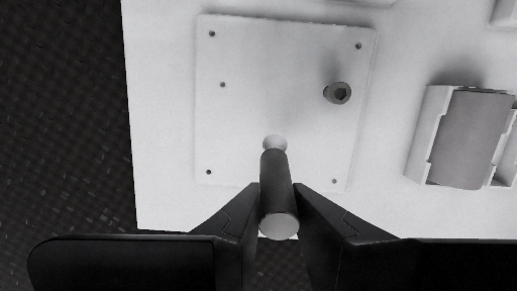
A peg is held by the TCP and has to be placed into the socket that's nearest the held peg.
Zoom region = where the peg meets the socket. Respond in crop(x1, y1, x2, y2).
crop(200, 90, 350, 240)
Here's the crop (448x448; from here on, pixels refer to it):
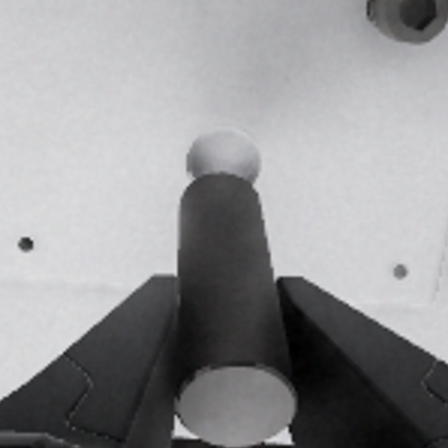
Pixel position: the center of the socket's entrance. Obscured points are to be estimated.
[223, 163]
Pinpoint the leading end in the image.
[219, 206]
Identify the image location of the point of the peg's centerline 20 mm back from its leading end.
[224, 269]
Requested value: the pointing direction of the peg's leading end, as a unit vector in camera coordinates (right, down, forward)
[0.02, -0.48, 0.88]
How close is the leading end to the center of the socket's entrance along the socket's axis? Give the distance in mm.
Unclear from this far: roughly 13 to 29 mm. A closer look would help.
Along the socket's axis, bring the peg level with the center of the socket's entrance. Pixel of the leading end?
[212, 172]
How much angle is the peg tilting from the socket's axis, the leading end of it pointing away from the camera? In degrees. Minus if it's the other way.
-12.9
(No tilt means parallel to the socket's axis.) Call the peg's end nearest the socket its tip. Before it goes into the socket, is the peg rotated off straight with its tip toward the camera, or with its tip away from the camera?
It's rotated with its tip toward the camera.
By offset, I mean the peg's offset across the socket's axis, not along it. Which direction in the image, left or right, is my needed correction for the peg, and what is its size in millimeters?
Right, 3.1 mm
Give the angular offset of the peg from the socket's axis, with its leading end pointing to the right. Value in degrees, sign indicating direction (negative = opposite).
4.5
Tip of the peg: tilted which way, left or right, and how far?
4.5° to the right
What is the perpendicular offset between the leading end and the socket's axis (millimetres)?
3.4
